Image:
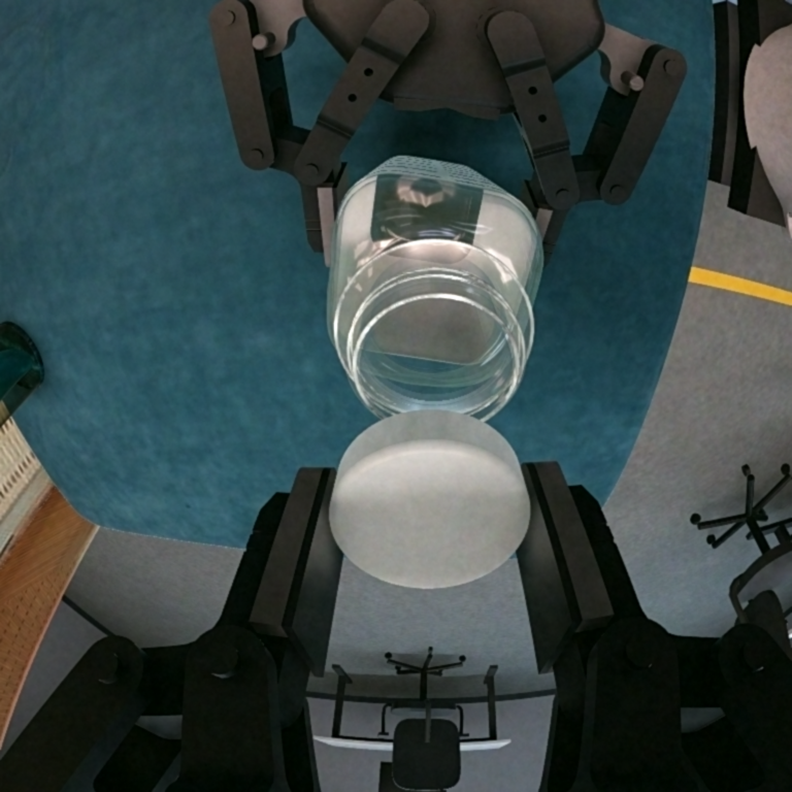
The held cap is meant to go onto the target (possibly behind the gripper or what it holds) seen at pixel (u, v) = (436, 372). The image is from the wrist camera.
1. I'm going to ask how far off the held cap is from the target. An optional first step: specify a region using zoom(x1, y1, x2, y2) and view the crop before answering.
zoom(230, 230, 710, 710)
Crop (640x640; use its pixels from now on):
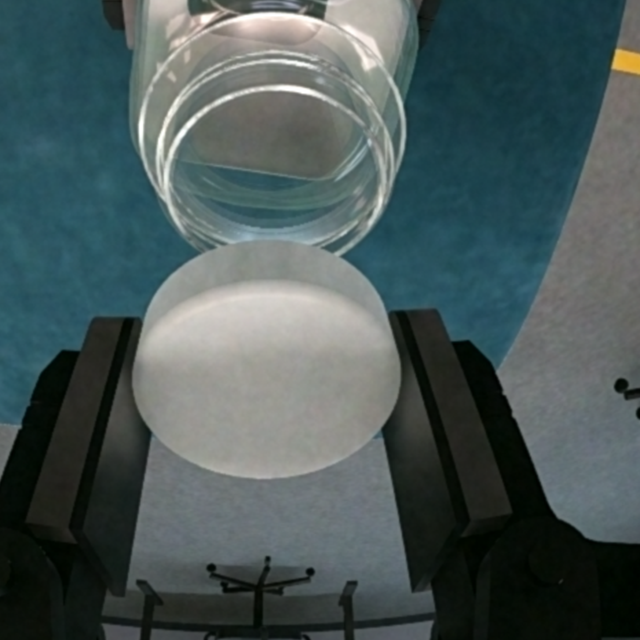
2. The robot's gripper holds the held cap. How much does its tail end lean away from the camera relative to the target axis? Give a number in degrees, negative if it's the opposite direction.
-10.7
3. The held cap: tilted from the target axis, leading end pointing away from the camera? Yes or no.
Yes
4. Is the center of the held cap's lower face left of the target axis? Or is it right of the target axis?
Left
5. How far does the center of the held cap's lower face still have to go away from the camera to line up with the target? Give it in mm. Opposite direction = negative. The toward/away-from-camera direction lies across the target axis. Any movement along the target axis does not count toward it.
-23.6
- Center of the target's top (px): (275, 190)
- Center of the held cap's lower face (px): (265, 348)
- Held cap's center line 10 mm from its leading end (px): (266, 392)
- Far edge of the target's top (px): (277, 276)
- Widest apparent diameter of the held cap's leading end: 246 px
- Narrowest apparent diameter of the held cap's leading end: 191 px
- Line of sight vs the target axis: 33.2°
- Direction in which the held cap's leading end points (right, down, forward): [0.05, -0.43, 0.90]
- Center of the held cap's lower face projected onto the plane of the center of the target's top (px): (265, 309)
